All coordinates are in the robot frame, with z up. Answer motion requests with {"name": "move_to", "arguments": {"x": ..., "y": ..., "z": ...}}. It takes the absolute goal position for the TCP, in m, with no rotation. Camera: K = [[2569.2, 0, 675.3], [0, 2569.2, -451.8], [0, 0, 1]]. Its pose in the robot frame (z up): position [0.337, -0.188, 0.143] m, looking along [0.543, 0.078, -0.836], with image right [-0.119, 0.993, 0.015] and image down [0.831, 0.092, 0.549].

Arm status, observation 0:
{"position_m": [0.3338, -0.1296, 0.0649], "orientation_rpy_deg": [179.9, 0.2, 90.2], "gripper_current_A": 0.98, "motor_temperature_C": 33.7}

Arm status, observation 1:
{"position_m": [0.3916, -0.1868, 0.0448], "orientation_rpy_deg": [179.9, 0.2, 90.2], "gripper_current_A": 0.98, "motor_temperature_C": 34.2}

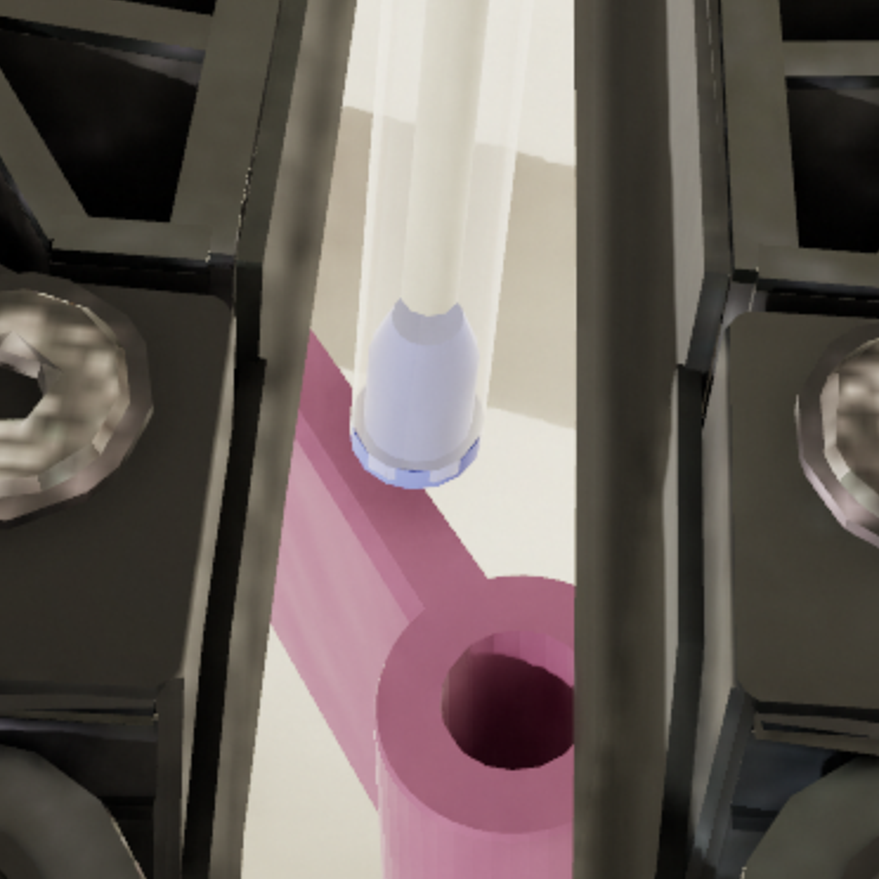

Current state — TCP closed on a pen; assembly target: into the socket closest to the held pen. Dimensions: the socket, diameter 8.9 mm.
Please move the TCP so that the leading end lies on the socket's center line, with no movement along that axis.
{"name": "move_to", "arguments": {"x": 0.3911, "y": -0.1807, "z": 0.0519}}

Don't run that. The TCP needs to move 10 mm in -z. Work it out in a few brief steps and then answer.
Now at [0.3916, -0.1868, 0.0448]
Move by [0.0000, 0.0000, -0.0100]
x: 0.3916 + 0.0000 = 0.3916
y: -0.1868 + 0.0000 = -0.1868
z: 0.0448 - 0.0100 = 0.0348
Answer: {"name": "move_to", "arguments": {"x": 0.3916, "y": -0.1868, "z": 0.0348}}

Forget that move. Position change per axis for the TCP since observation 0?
[0.0578, -0.0572, -0.0201]
